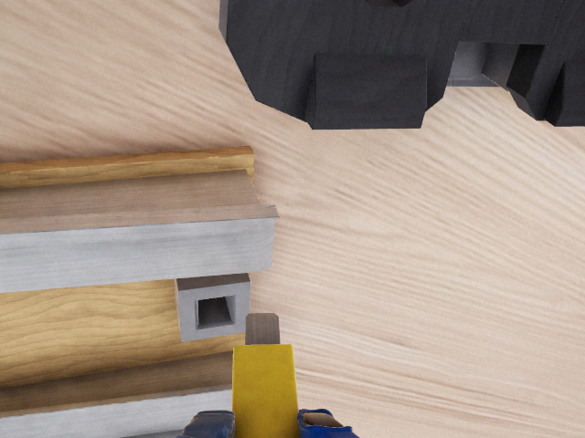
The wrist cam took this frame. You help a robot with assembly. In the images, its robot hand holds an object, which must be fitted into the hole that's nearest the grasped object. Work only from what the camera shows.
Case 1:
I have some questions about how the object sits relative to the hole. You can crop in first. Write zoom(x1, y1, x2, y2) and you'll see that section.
zoom(100, 218, 320, 438)
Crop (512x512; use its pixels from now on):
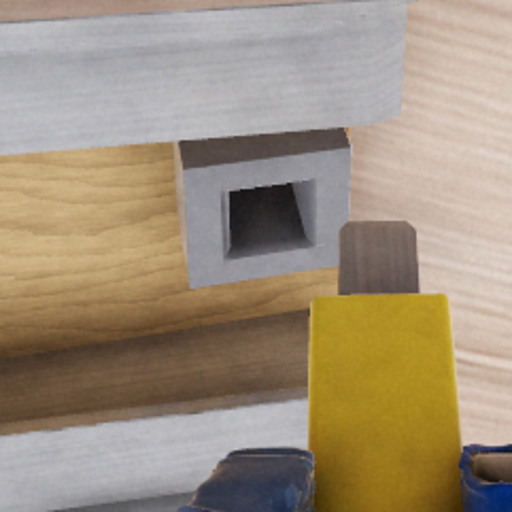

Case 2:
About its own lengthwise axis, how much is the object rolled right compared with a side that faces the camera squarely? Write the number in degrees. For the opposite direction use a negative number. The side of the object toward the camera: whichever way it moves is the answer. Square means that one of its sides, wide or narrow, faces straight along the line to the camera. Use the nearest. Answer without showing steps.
2

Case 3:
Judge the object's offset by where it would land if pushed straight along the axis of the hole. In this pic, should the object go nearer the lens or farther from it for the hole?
Farther

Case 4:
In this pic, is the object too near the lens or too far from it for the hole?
Too near

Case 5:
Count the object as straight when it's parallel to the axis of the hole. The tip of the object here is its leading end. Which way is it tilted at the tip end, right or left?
right

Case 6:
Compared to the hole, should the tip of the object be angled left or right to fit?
Left.

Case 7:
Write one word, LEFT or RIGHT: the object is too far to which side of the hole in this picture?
RIGHT

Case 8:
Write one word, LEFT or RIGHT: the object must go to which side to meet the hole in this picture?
LEFT

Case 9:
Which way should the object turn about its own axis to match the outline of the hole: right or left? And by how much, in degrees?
Right, 1°

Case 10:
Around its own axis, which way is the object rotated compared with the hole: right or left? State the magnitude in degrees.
Left, 1°

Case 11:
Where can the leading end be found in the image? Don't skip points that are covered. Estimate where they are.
x=376, y=241

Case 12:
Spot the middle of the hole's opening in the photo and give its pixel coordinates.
x=269, y=220

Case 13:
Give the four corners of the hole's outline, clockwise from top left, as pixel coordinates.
x=223, y=193, x=313, y=181, x=312, y=245, x=226, y=258

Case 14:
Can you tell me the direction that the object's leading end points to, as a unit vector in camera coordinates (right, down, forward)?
[-0.07, -0.59, 0.80]

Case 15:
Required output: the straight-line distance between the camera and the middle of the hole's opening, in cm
23.1 cm

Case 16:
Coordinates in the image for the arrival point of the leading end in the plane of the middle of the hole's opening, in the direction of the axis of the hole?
x=351, y=167

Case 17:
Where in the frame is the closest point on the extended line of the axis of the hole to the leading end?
x=288, y=297

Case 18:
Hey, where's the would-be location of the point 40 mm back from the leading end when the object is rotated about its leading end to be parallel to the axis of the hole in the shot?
x=444, y=450
